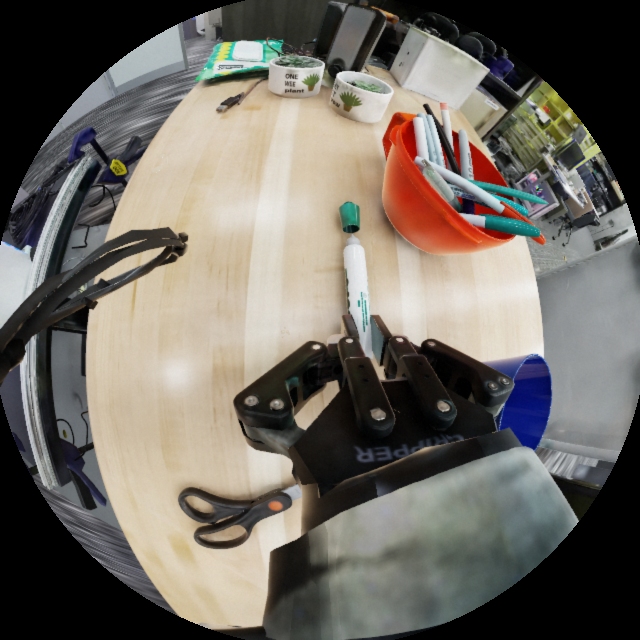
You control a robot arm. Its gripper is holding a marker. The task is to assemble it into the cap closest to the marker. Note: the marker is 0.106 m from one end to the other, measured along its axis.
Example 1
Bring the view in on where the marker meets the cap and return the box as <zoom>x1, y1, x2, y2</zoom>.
<zoom>300, 200, 400, 300</zoom>
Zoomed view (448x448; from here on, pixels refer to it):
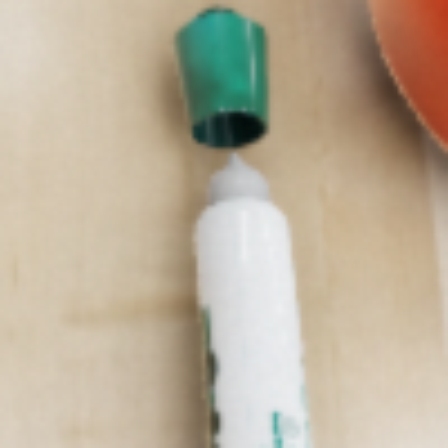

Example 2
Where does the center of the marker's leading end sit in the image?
(233, 154)

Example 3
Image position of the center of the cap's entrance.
(229, 130)

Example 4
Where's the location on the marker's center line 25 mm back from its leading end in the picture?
(245, 266)

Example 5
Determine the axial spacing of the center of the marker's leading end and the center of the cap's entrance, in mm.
4.2

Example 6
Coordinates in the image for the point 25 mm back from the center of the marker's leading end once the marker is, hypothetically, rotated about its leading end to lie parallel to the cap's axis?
(244, 271)

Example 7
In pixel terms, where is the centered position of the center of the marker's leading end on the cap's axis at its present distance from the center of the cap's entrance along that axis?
(231, 149)

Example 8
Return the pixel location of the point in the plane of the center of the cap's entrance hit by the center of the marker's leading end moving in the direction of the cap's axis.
(231, 135)

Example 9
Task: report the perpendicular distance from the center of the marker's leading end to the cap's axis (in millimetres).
2.1
